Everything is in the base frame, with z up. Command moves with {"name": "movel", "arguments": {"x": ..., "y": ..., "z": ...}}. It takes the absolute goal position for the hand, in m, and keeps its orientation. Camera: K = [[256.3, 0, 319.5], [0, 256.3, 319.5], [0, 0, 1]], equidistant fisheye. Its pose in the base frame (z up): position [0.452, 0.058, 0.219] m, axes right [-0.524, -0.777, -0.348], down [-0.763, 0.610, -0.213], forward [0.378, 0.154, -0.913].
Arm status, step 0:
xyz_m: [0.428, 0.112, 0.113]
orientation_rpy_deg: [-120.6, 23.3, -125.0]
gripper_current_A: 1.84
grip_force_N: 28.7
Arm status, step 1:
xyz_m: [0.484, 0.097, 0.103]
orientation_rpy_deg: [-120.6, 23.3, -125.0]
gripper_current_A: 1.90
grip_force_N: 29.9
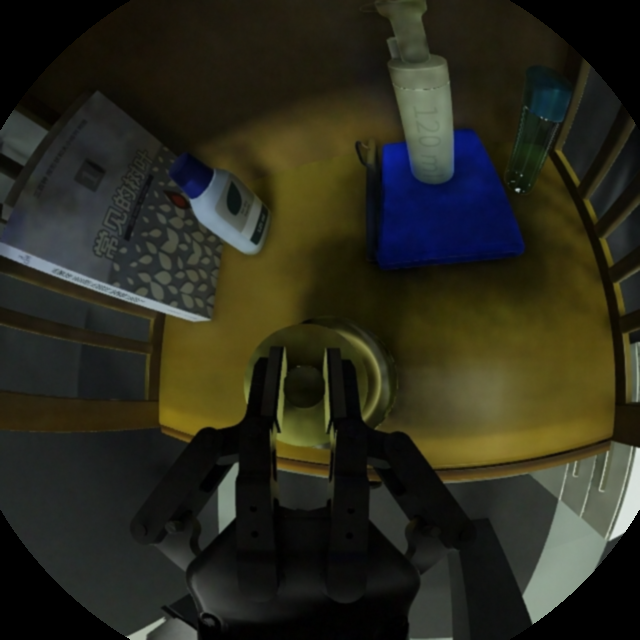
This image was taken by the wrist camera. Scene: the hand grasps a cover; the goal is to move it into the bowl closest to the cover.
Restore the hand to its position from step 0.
{"name": "movel", "arguments": {"x": 0.428, "y": 0.112, "z": 0.113}}
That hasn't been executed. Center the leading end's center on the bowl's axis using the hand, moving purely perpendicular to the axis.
{"name": "movel", "arguments": {"x": 0.483, "y": 0.093, "z": 0.103}}
